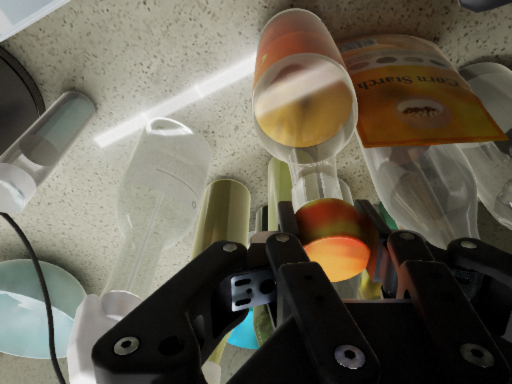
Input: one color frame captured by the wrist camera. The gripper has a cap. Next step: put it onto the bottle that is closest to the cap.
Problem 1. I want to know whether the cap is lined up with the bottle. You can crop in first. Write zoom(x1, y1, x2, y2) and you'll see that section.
zoom(260, 160, 380, 280)
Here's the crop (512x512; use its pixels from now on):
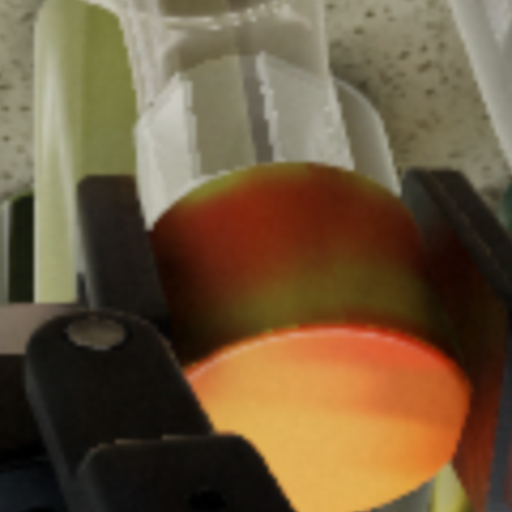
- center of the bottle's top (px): (257, 246)
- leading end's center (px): (276, 261)
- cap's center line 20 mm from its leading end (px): (305, 410)
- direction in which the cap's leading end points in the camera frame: [0.00, -0.66, 0.75]
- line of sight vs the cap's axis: 47°
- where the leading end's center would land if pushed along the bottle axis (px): (270, 230)
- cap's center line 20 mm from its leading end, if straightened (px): (300, 407)
